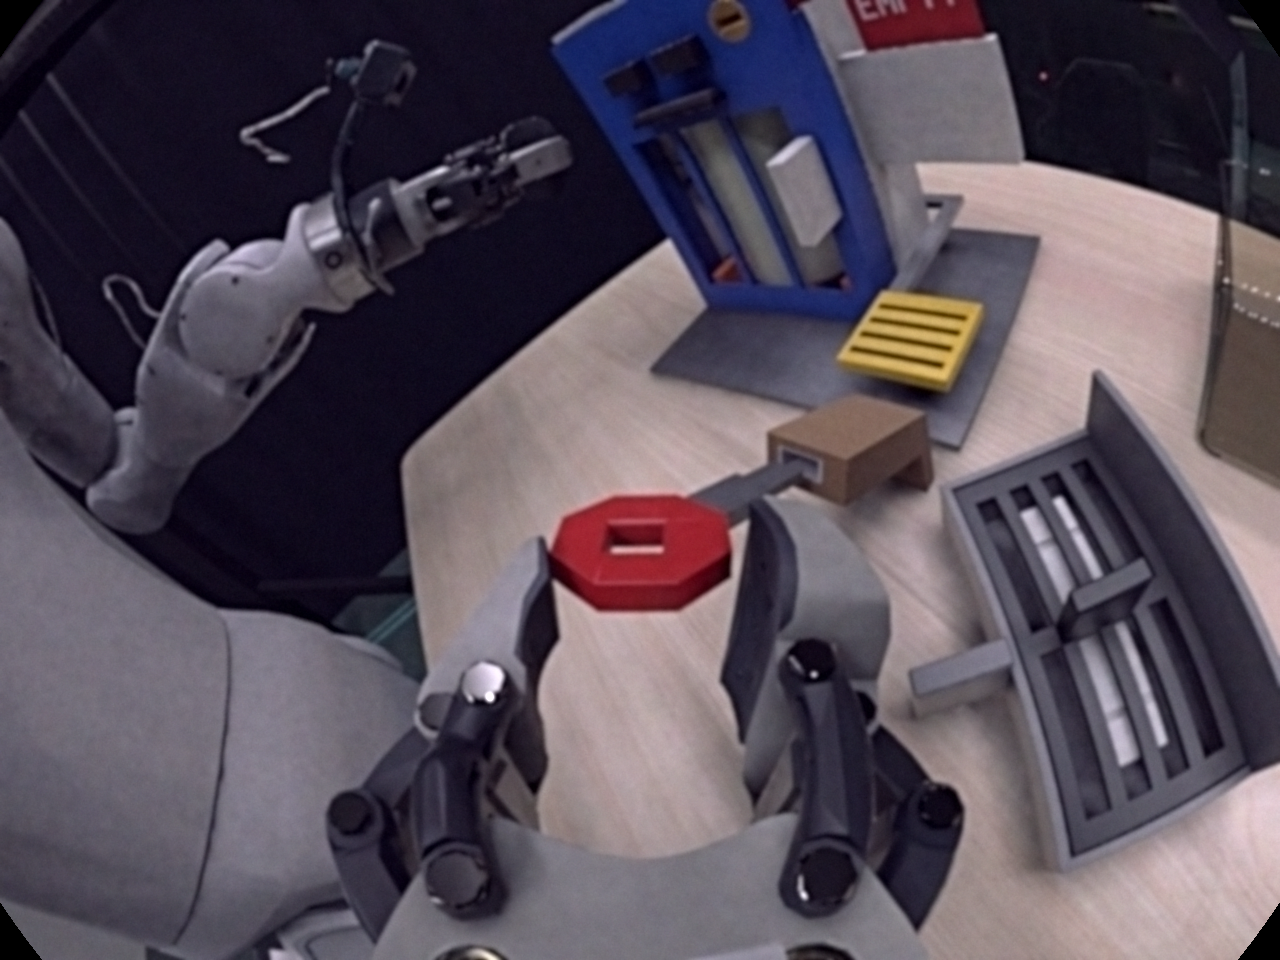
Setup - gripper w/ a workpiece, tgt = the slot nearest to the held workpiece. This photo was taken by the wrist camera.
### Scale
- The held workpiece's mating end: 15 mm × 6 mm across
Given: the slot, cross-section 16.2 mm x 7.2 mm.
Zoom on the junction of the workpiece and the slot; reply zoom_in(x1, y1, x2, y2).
zoom_in(650, 350, 900, 600)
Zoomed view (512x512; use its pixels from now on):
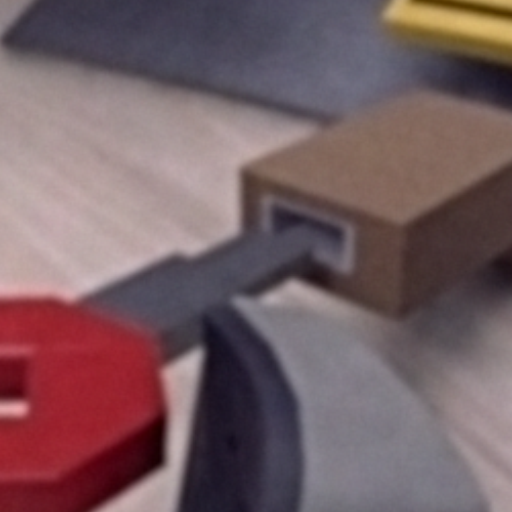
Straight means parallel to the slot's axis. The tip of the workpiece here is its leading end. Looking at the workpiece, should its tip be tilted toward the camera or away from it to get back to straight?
toward
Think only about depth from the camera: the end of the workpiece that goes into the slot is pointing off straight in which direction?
Away from the camera
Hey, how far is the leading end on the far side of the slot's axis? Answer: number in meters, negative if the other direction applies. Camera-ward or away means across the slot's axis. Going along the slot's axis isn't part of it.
-0.0004
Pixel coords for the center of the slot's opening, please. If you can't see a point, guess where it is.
(306, 233)
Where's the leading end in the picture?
(289, 243)
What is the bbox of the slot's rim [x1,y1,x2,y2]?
[268, 200, 346, 269]
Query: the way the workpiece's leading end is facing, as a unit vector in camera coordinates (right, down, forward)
[0.74, -0.30, 0.59]
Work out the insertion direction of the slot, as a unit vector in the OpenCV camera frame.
[0.81, -0.34, 0.48]
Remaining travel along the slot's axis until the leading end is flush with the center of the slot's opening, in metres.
0.0049 m
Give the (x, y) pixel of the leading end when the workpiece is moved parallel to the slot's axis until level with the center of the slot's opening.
(308, 233)
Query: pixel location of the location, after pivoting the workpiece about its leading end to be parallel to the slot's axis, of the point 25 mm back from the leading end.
(178, 300)
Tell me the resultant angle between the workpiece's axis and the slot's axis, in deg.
8
